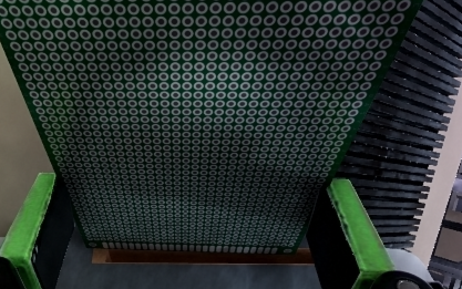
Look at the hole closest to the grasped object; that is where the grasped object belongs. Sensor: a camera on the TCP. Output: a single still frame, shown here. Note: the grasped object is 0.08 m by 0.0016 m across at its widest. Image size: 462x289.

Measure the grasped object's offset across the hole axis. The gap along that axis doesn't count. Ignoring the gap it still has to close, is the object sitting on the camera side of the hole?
No

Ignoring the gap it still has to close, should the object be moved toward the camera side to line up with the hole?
Yes

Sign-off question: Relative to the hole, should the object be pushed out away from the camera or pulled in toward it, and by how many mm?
In toward the camera, 1.2 mm

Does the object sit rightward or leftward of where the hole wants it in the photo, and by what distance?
Leftward, 10.2 mm

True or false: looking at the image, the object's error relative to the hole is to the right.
False
